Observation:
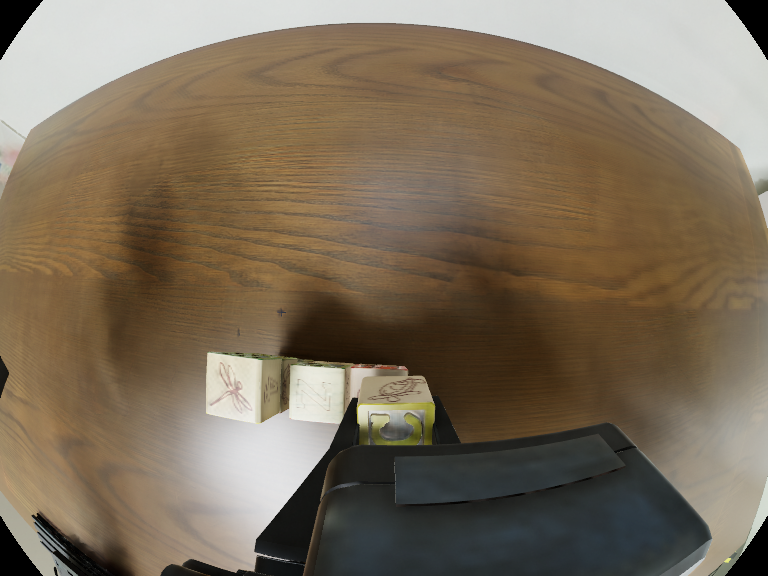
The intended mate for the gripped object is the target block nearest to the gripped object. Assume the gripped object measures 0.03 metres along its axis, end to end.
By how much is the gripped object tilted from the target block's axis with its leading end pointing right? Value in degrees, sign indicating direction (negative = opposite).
0

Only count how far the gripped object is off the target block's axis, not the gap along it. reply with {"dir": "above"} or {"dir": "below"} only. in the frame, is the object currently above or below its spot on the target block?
{"dir": "below"}

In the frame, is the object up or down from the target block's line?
It's down from the line in the frame.

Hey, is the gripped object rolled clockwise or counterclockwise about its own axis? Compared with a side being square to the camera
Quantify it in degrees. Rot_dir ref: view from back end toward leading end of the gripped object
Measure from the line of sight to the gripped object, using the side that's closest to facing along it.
clockwise, 4°

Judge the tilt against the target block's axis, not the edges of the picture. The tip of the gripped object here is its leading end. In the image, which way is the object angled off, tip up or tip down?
Tip up

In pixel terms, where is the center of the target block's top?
[378, 397]

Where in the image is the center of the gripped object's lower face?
[393, 404]

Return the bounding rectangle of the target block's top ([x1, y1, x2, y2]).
[349, 366, 407, 426]

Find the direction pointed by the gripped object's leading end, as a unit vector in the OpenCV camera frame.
[0.00, -0.07, 1.00]

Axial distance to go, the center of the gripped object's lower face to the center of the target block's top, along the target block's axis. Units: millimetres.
Can't tell exactly from nearly end-on: about 3 to 21 mm. A look from the side would help.

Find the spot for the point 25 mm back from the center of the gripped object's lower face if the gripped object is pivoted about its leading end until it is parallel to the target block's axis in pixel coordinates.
[395, 415]

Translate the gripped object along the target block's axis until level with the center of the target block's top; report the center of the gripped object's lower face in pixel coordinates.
[393, 401]

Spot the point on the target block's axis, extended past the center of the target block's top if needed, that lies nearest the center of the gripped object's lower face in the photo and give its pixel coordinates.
[377, 400]
